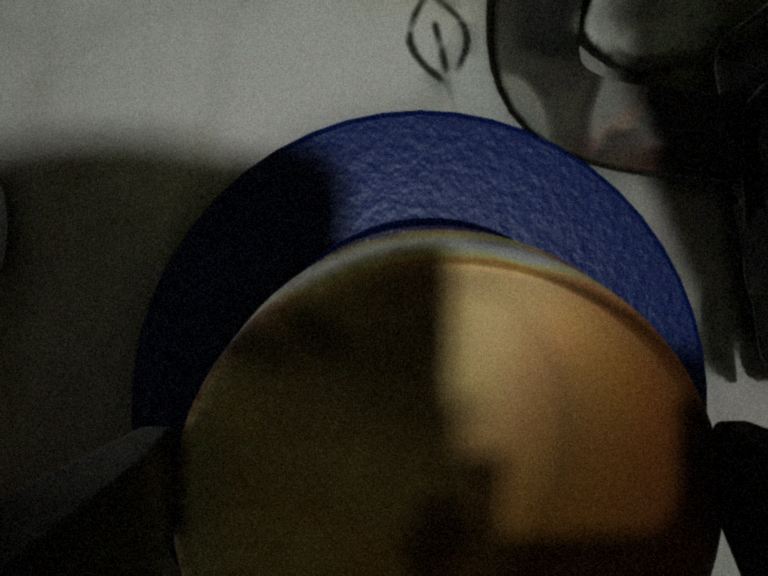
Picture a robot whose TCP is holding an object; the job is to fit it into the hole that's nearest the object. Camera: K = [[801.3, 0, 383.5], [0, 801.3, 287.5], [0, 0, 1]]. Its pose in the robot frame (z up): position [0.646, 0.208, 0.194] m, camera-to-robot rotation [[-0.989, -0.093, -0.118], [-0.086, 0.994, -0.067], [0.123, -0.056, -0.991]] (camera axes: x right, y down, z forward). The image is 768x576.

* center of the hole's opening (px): (432, 398)
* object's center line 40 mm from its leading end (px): (448, 526)
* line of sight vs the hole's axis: 11 deg
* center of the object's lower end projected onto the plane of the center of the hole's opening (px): (414, 409)
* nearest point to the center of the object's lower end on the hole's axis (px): (452, 406)

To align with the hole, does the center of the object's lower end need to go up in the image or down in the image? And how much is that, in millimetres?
up, 2.2 mm

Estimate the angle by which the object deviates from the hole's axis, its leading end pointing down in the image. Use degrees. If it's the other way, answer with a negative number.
-13

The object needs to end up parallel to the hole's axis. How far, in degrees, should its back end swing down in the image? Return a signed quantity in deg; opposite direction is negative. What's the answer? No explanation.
-13

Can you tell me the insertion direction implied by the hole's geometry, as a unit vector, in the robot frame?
[0.00, 0.00, -1.00]

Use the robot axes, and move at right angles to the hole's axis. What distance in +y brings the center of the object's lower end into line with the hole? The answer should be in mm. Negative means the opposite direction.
-2.5

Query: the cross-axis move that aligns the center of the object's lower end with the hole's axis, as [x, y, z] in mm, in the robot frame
[-3.5, -2.5, 0.0]

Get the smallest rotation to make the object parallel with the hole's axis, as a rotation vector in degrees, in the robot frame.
[14, -6, 0]
